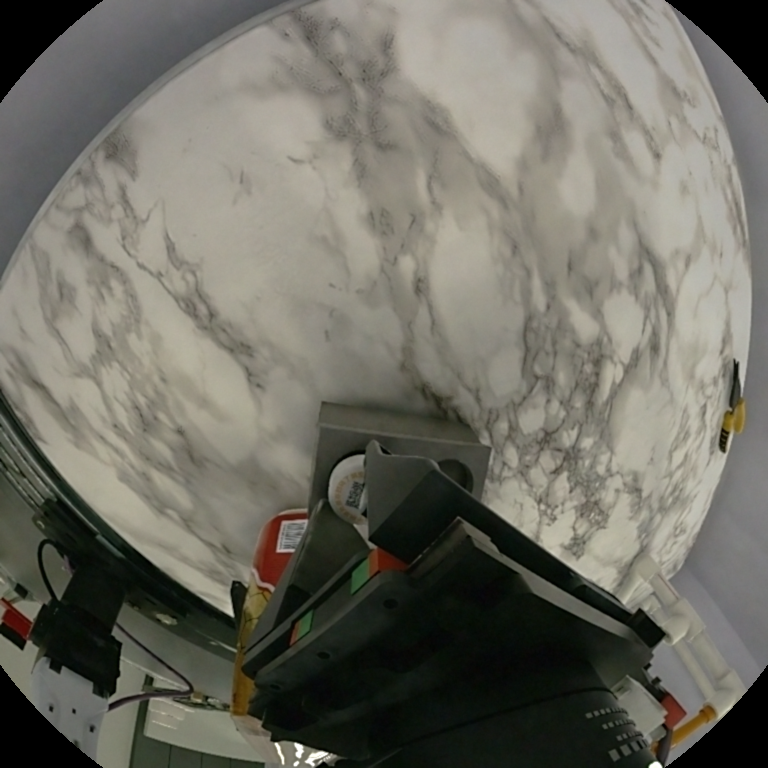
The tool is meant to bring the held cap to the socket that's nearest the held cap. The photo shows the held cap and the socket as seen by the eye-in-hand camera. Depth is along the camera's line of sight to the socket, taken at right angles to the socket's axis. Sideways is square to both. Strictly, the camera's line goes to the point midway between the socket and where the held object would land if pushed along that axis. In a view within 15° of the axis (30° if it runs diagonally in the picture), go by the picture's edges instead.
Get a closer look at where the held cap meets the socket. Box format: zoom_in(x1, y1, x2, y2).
zoom_in(310, 430, 440, 560)
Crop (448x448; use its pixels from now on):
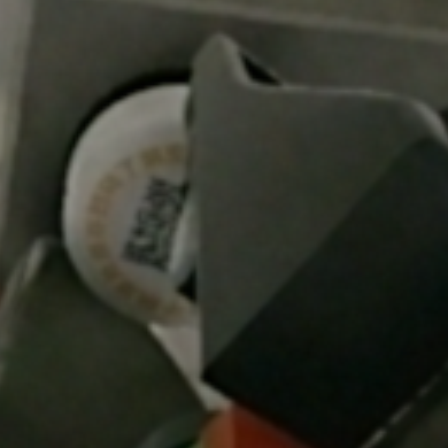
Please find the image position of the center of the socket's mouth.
(177, 176)
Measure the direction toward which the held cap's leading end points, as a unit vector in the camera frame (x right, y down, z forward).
[-0.05, -0.10, 0.99]
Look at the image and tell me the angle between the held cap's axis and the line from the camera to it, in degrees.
23 degrees
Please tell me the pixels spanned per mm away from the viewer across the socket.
6.7
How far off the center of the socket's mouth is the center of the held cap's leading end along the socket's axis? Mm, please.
6.1 mm
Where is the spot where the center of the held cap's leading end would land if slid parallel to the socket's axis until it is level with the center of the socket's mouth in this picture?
(175, 179)
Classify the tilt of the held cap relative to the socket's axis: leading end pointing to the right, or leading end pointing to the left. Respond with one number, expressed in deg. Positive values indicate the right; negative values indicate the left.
+11
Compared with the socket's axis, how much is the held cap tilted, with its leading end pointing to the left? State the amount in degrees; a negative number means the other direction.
-11
